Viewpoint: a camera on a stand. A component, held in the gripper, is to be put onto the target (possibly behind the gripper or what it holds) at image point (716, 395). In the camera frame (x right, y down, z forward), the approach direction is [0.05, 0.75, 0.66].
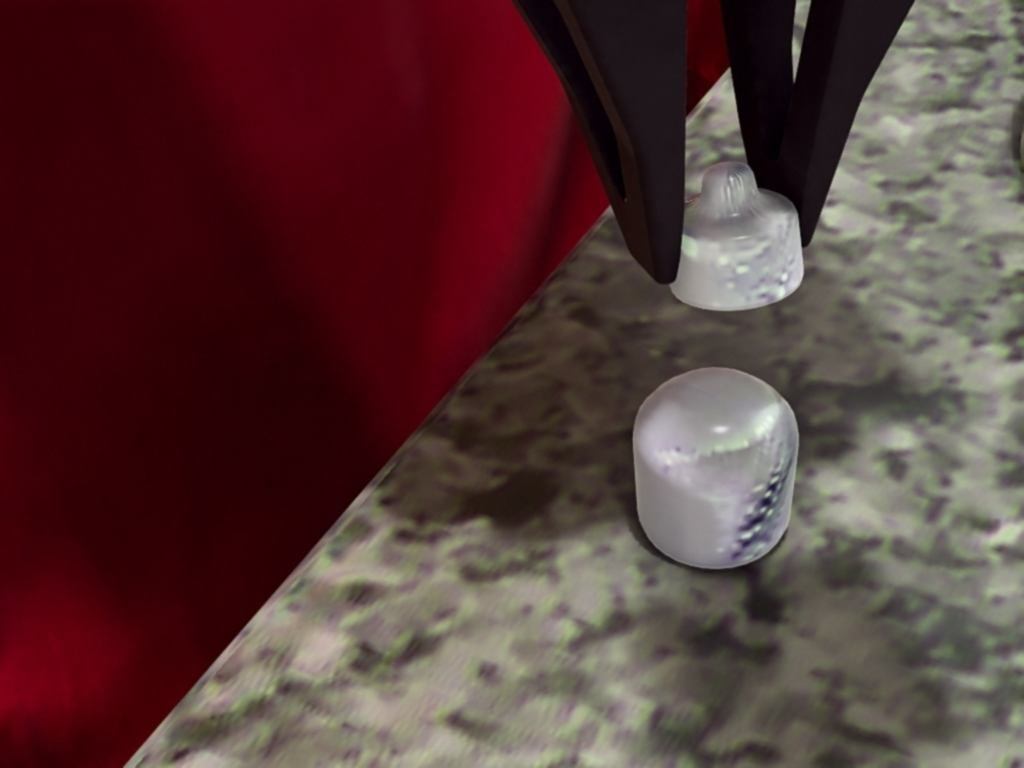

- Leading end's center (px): (736, 282)
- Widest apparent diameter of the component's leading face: 135 px
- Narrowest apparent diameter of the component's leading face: 60 px
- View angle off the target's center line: 48°
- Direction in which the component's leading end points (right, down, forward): [0.12, 0.87, 0.48]
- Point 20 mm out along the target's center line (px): (718, 307)
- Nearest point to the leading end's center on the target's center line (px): (718, 293)
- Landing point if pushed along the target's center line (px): (733, 384)

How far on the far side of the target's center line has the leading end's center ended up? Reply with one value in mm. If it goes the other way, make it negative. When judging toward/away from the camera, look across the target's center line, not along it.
3.0

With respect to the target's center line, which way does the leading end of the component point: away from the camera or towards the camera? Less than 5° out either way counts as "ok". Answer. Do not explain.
Towards

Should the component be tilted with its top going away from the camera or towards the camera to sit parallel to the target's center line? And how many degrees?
12° towards

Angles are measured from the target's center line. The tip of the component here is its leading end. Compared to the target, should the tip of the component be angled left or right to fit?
Left.

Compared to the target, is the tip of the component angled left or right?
Right.

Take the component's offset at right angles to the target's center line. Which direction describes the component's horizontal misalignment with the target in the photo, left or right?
Right
